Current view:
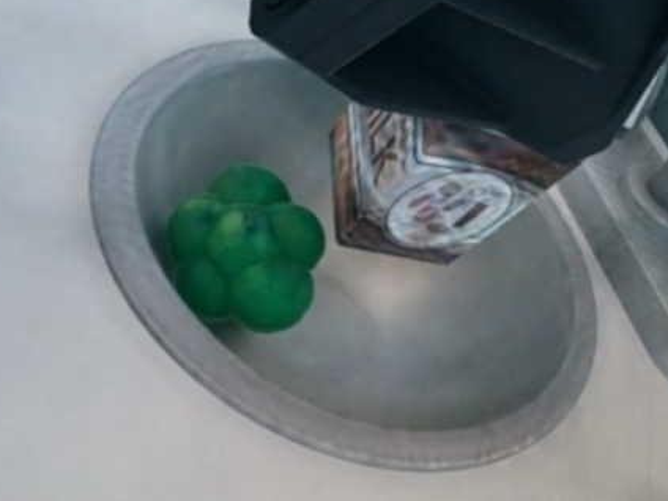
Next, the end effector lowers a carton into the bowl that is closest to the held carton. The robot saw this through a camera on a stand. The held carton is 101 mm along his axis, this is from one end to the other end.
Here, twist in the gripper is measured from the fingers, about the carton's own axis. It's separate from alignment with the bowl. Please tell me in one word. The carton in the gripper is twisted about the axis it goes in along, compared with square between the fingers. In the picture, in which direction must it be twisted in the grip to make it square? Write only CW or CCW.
CW
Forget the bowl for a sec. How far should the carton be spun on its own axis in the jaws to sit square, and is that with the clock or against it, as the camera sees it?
3 degrees with the clock
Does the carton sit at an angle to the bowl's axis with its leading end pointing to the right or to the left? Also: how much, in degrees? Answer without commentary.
9° left
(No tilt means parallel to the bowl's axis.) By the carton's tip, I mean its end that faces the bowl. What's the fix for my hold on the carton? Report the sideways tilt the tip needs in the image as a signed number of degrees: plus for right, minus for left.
9°
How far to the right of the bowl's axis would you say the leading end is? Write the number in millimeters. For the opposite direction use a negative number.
-1.6
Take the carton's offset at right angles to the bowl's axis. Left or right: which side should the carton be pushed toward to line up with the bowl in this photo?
right
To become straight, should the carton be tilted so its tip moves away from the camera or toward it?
It should be tilted so its tip moves toward the camera.
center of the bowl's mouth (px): [384, 218]
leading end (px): [390, 199]
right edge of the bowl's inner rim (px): [572, 336]
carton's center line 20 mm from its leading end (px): [425, 162]
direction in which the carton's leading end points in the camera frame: [-0.53, 0.34, 0.77]
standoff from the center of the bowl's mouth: 6.7 mm
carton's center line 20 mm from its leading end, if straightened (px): [419, 150]
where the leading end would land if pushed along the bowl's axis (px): [381, 213]
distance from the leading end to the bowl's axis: 1.8 mm
